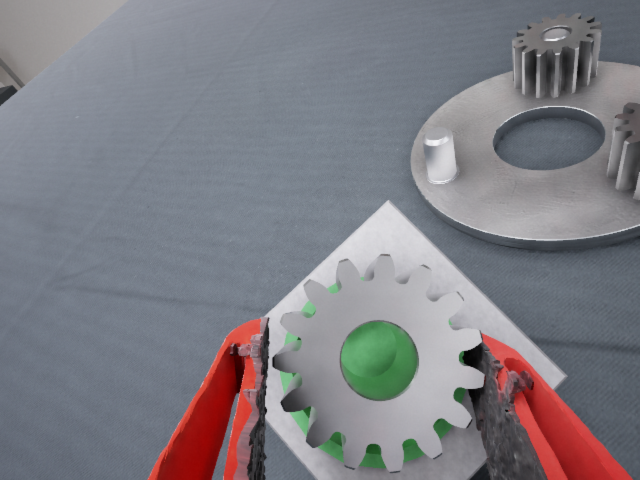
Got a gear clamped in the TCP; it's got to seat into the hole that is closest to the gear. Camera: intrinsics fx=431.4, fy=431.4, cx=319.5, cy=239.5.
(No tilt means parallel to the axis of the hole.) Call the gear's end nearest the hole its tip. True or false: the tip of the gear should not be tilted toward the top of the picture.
True

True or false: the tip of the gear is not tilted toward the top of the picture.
False

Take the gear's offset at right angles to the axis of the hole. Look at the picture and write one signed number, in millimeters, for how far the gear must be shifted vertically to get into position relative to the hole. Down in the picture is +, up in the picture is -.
+6 mm

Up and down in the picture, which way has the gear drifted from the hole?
Up

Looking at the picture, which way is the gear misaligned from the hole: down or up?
Up

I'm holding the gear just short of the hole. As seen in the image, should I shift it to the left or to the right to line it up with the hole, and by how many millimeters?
To the right, 2 mm

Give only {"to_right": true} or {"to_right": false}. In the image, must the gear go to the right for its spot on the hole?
{"to_right": true}

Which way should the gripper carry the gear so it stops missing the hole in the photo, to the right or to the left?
It should carry it to the right.
